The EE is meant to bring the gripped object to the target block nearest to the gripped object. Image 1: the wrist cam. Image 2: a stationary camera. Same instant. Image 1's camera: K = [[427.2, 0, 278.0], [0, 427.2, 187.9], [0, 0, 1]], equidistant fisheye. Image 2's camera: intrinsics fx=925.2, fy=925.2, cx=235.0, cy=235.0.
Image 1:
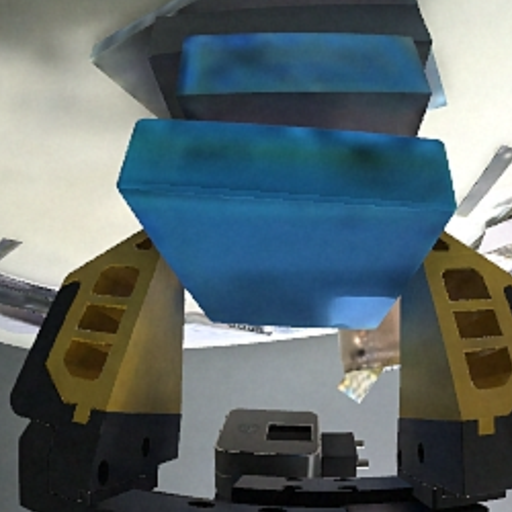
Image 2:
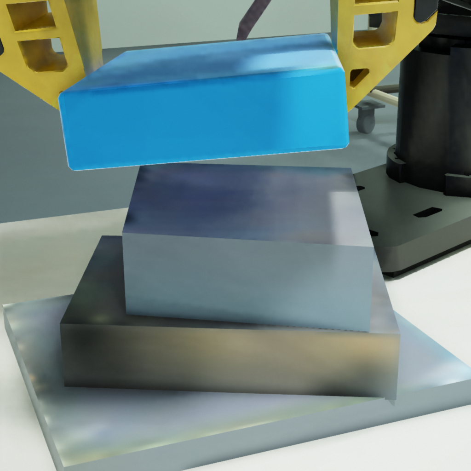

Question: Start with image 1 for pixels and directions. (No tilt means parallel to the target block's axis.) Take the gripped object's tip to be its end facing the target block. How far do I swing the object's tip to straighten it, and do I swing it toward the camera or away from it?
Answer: 4°, toward the camera
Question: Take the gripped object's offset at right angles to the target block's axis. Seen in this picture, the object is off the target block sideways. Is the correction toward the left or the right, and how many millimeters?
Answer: Toward the right, 7 mm
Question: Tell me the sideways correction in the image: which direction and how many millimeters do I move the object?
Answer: Right, 7 mm
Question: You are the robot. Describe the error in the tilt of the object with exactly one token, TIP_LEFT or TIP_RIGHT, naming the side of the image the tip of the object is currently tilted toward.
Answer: TIP_RIGHT
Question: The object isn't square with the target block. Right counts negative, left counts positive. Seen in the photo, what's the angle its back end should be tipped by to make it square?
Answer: -5°
